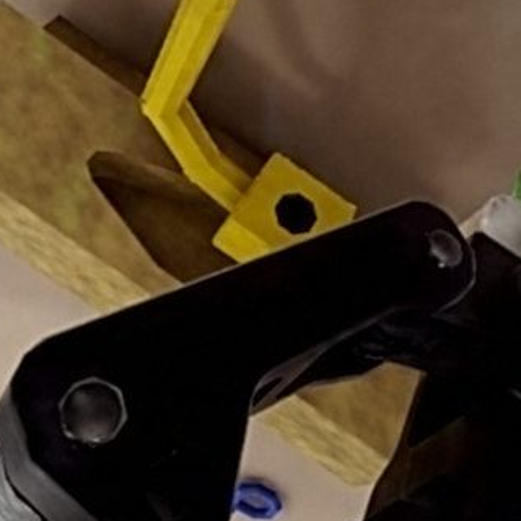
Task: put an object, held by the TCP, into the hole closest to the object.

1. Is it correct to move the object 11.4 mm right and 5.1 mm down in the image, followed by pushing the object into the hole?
No. That move goes the wrong way. Swing the object's rear end 3° down in the image, pivoting on its leading end. Shift the object 11.4 mm left and 5.1 mm down in the image. Then guide it straight in.

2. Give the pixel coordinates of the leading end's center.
[275, 236]

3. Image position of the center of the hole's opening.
[227, 252]

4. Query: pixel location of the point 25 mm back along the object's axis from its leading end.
[308, 199]

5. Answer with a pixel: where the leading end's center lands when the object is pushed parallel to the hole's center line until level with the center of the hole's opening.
[271, 240]
